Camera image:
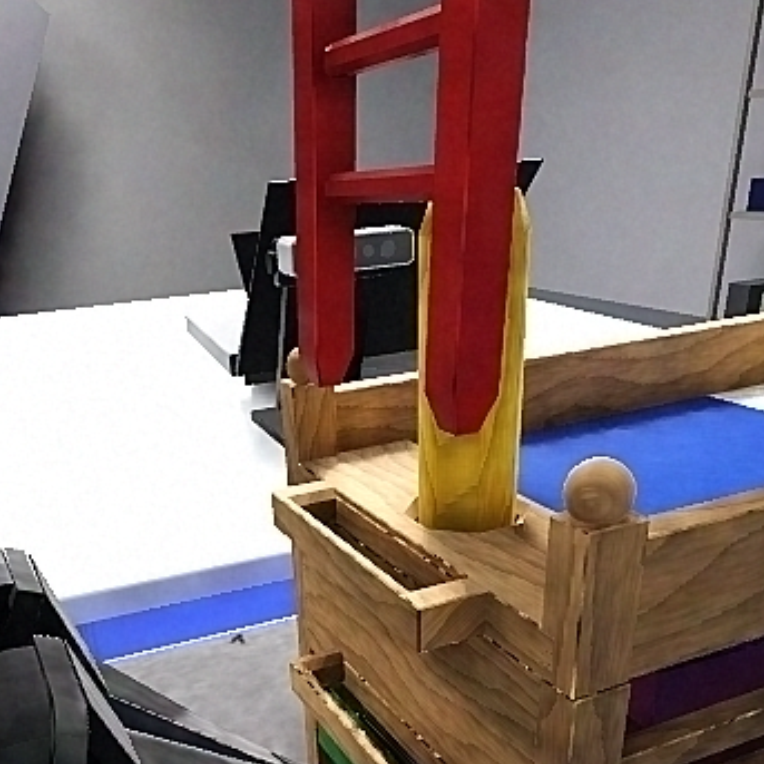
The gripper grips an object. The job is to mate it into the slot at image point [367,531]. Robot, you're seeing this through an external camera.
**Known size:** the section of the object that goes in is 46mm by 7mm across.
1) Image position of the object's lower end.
[384, 405]
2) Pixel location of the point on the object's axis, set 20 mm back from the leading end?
[387, 259]
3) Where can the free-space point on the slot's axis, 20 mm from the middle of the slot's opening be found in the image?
[364, 422]
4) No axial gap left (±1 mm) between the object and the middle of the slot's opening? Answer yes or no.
no
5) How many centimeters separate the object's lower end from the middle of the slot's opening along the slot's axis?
2.74 cm
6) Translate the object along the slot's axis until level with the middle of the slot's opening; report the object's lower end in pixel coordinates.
[387, 573]
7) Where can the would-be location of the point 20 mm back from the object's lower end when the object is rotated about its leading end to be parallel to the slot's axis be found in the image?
[381, 260]
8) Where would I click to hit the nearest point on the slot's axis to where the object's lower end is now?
[362, 378]
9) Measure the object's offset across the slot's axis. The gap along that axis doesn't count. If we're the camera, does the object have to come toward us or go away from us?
away from us
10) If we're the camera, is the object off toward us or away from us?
toward us
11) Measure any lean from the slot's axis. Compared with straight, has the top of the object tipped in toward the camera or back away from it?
It has tipped 3 degrees back away from the camera.
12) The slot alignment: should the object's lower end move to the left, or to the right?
left
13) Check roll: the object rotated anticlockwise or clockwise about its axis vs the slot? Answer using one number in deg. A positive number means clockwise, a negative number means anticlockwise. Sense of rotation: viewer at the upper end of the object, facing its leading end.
-2
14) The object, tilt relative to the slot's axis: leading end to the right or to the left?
left
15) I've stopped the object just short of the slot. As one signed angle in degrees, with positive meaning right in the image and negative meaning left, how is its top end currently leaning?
3°
